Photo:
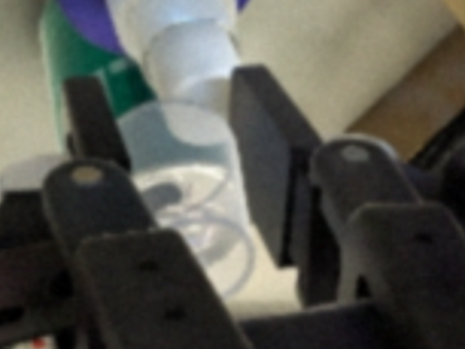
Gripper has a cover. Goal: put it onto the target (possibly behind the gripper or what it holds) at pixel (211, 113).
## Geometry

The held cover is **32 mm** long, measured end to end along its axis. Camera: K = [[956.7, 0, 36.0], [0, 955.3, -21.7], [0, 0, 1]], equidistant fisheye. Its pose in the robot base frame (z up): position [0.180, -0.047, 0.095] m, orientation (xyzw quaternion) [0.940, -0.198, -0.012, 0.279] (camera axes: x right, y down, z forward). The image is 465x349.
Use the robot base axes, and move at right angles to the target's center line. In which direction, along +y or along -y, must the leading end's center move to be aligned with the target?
-y
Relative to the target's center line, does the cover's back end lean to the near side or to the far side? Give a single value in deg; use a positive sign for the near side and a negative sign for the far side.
11
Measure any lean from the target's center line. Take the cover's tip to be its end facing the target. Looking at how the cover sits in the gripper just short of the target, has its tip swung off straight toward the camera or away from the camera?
Its tip has swung 11° away from the camera.
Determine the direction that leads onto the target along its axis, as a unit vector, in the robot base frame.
[0.00, 0.00, -1.00]
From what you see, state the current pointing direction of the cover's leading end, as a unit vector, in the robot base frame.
[-0.02, -0.18, -0.98]
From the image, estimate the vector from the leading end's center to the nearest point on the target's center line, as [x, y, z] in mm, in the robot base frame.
[10.4, -3.2, 0.0]
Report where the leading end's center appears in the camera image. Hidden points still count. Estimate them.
(166, 159)
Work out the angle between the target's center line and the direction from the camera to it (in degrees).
43°
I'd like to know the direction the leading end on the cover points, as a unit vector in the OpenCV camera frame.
[-0.03, -0.37, 0.93]
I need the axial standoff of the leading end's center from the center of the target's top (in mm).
11 mm
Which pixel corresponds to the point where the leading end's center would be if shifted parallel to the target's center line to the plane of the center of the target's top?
(155, 121)
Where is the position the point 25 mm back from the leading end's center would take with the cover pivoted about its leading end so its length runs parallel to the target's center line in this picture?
(195, 261)
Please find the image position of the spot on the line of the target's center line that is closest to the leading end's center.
(224, 150)
